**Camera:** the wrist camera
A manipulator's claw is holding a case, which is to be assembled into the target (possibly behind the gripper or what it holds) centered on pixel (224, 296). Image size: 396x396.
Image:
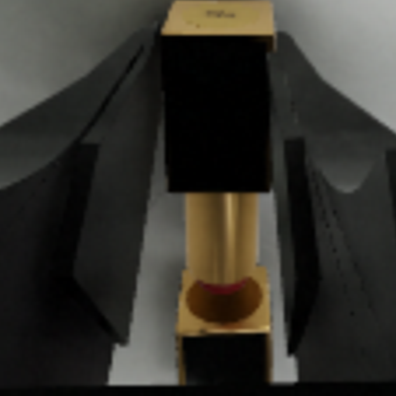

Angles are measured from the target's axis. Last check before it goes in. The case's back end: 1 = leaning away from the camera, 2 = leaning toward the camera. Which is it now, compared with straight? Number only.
2
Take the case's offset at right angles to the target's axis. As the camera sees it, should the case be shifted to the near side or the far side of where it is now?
the far side
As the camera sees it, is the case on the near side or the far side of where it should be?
the near side
